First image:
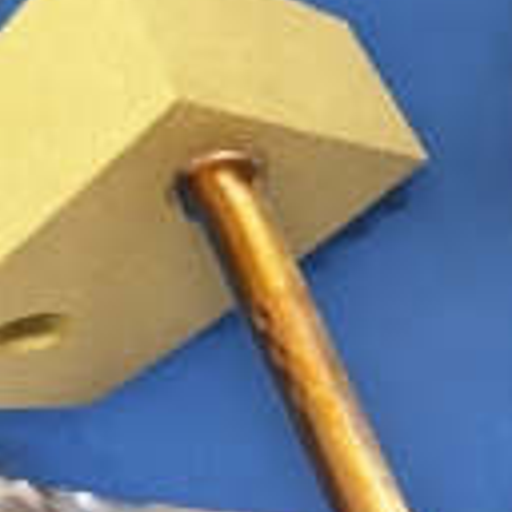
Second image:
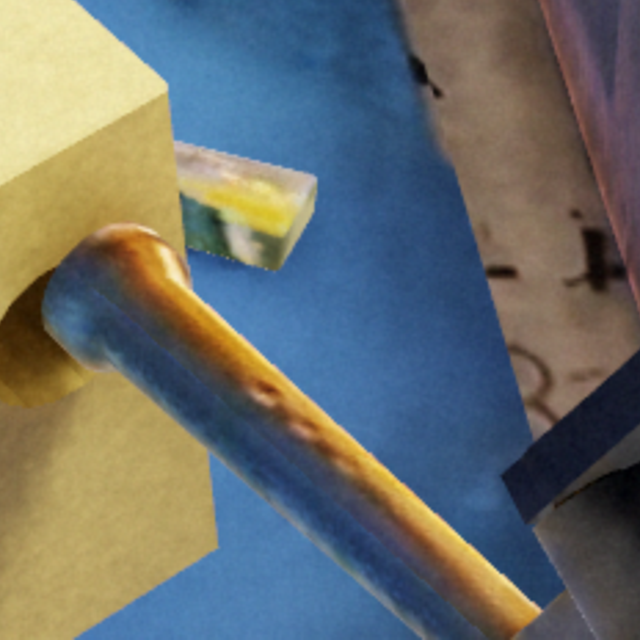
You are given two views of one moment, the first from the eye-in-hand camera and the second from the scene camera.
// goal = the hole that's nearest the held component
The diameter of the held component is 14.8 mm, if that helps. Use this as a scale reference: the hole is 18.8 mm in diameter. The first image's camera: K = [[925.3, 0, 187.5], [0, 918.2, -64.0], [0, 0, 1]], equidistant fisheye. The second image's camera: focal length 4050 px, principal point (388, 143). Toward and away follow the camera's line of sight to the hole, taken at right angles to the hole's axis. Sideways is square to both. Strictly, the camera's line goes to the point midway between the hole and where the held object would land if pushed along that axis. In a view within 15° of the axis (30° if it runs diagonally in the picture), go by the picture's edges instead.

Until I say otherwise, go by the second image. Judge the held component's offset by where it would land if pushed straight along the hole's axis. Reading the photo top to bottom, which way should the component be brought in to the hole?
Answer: Toward the bottom
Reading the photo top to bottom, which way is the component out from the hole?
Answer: Toward the top
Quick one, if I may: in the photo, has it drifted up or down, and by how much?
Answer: Up, 6 mm
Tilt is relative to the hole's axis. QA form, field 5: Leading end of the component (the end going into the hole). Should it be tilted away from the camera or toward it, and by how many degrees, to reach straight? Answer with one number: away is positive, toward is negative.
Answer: -2°
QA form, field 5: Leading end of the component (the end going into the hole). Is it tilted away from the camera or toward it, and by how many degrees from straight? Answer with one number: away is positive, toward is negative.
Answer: 2°
